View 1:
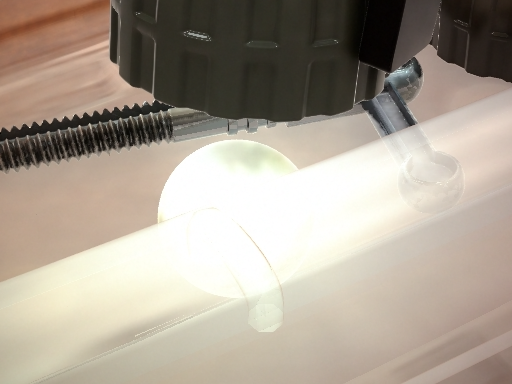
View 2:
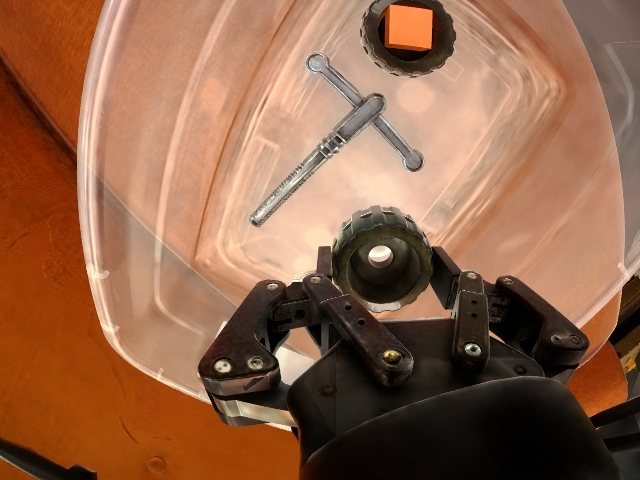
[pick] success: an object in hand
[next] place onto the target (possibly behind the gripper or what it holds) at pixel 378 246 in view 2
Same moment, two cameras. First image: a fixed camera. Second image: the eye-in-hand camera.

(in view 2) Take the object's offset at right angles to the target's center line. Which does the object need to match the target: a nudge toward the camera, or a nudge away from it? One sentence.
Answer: It needs a nudge away from the camera.
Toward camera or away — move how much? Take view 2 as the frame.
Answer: 9.7 mm away from the camera.
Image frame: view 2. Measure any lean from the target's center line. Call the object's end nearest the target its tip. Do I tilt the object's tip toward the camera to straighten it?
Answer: Yes.
